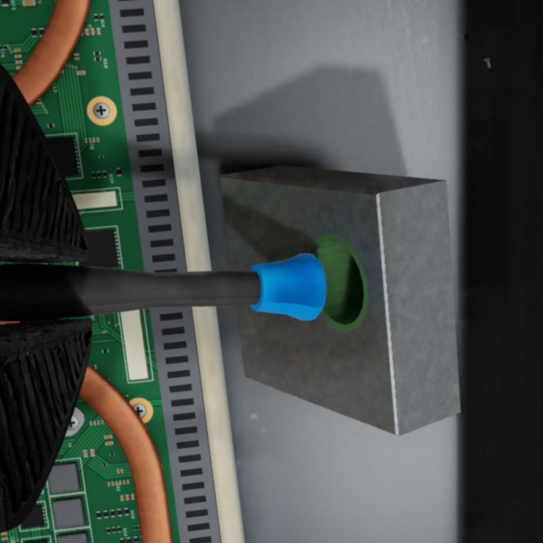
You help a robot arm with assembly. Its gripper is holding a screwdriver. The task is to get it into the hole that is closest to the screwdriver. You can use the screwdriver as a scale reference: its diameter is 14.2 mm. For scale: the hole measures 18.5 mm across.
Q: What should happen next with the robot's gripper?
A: Swing the screwdriver's rear end 12° toward the bottom of the picture and 8° nearer to the camera, pivoting on its leading end. Move the screwdriver 1.6 mm nearer to the camera. Then guide it straight in.

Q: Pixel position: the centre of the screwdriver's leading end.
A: [314, 286]

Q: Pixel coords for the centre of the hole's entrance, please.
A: [337, 282]

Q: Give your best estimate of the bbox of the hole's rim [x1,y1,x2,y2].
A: [312, 240, 363, 324]

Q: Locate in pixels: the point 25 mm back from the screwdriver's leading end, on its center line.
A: [200, 288]

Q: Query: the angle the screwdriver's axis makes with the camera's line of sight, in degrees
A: 65

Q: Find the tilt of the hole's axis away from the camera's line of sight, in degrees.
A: 56

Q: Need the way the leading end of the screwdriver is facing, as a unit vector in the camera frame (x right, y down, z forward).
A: [0.85, -0.04, 0.53]

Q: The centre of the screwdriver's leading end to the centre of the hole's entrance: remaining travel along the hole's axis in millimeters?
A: 4.9 mm

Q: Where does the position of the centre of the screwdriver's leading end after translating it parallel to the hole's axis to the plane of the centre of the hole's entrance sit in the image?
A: [332, 282]

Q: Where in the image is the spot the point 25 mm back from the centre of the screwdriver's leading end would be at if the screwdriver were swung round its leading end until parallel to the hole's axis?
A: [211, 312]

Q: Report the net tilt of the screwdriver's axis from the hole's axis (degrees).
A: 14
